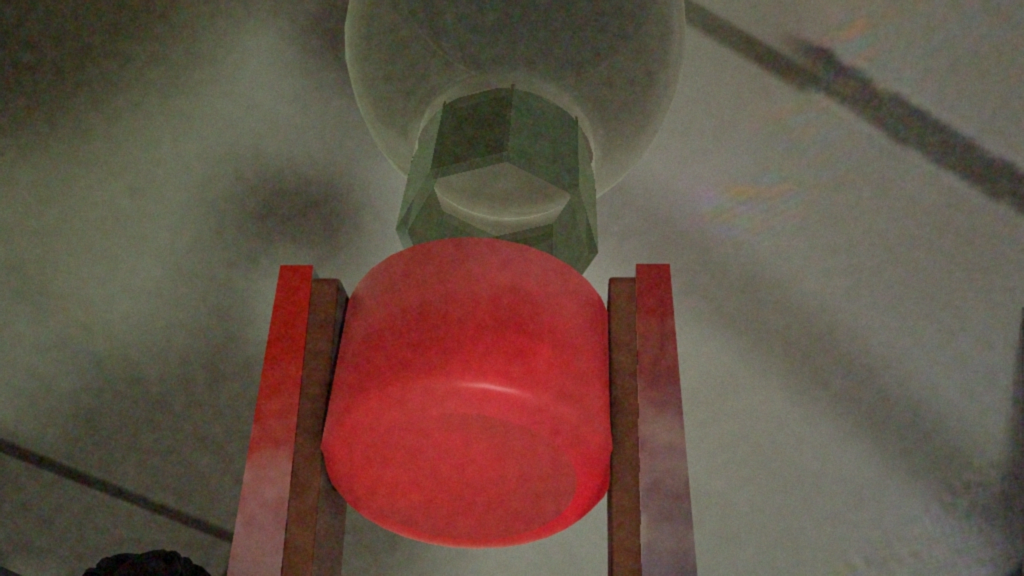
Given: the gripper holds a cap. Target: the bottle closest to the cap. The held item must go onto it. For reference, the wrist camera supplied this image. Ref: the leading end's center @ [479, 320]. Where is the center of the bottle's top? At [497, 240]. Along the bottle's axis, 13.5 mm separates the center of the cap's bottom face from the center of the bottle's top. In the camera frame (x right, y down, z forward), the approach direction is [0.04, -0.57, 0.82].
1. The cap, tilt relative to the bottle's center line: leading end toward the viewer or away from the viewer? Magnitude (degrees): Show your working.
If it were straight, the cap would be seen about 36° from end-on
It's seen about 48° from end-on
Its tail end leans 48 - 36 = 12° away from the viewer, so its leading end points toward the viewer
=> toward, 12 degrees
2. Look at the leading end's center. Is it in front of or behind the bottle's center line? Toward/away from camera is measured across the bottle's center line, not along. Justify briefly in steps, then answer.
Leading end at [479, 320], bottle at [497, 240]
Gap along the axis ≈ 13.5 mm
Pushed straight on, it lands at [485, 259]
Its miss has a component of 19.8 px away from the viewer
Scale that way ≈ 6.52 px/mm
Offset = 19.8 / 6.52 = 3.0 mm
=> behind
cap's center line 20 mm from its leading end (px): [468, 458]
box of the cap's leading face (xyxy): [353, 228, 605, 399]
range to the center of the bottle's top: 14.6 cm
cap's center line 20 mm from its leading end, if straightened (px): [467, 432]
